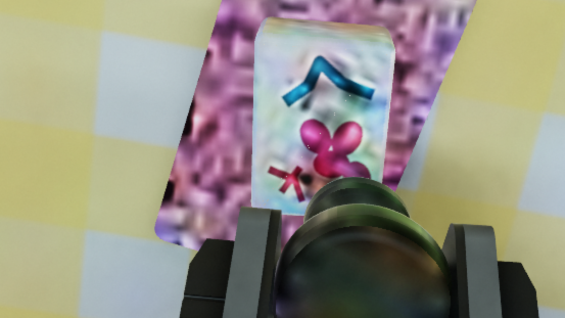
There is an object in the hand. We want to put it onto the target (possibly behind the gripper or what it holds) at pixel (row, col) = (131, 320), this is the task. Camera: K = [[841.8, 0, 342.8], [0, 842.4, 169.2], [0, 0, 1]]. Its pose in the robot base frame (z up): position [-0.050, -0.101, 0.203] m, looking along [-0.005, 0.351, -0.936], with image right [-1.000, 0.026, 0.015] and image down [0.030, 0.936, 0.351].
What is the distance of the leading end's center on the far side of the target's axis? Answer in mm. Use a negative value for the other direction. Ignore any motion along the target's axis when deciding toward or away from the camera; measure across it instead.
8.7
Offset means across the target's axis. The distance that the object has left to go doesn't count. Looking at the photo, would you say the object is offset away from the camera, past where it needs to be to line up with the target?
Yes
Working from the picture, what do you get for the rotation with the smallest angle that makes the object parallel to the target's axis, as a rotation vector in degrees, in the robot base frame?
[3, -1, 0]
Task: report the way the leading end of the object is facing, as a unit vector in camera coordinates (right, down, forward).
[0.00, -0.40, 0.92]
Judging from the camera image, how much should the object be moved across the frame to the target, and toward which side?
7.2 mm toward the left
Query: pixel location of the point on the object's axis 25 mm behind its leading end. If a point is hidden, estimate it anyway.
(359,293)
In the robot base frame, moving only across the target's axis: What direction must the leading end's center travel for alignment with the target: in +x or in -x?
+x
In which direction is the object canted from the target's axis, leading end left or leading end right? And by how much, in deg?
right, 1 degree
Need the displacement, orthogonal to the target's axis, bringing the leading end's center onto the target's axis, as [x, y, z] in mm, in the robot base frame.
[7.2, -8.8, 0.0]
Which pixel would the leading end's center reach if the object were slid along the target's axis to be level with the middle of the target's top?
(353,167)
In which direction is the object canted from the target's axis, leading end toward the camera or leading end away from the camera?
toward
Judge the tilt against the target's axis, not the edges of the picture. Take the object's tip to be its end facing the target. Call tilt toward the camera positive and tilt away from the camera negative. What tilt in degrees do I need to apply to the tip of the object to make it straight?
-3°
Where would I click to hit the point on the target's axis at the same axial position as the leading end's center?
(318,183)
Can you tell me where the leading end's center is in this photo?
(357,224)
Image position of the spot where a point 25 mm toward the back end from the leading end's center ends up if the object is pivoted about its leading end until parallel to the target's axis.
(362,287)
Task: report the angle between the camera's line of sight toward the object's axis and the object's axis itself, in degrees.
27 degrees
